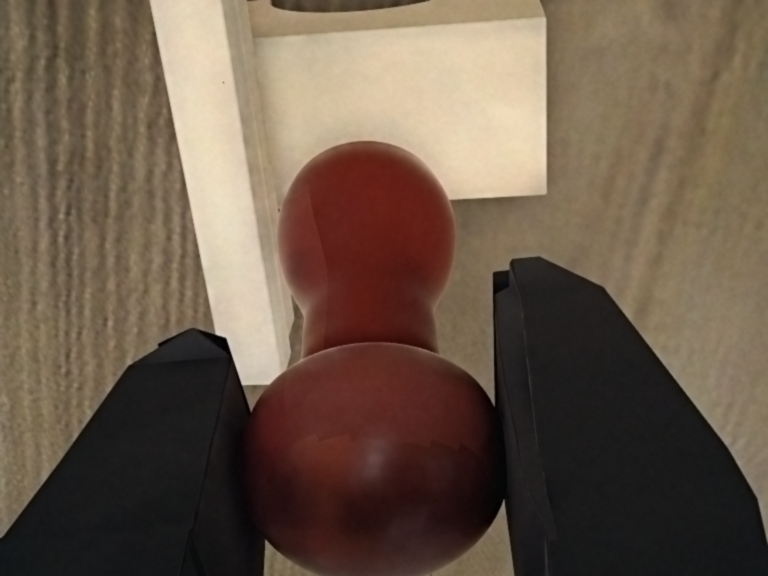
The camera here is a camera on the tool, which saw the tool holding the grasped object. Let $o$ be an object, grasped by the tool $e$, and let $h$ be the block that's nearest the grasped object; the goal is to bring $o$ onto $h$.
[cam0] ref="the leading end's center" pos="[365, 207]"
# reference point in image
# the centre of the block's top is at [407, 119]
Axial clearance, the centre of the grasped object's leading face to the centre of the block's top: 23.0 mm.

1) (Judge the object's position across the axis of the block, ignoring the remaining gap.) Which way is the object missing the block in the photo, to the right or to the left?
It's missing it to the left.

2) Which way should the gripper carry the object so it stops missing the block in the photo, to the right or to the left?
It should carry it to the right.

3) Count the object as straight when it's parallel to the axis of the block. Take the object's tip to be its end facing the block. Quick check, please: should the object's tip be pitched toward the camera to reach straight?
No

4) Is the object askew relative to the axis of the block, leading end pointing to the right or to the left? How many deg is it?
Left, 7°

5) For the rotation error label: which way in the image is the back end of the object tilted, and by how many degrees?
Right, 7°

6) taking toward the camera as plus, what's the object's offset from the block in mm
-6 mm

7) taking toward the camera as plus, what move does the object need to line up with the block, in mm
+6 mm

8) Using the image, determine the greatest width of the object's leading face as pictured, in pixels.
160 px

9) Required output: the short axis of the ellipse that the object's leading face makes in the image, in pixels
133 px

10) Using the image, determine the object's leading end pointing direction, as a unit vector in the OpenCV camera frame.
[-0.03, -0.62, 0.78]

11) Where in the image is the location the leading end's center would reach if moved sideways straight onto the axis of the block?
[399, 173]

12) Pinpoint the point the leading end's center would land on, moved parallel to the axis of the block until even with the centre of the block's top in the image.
[377, 150]
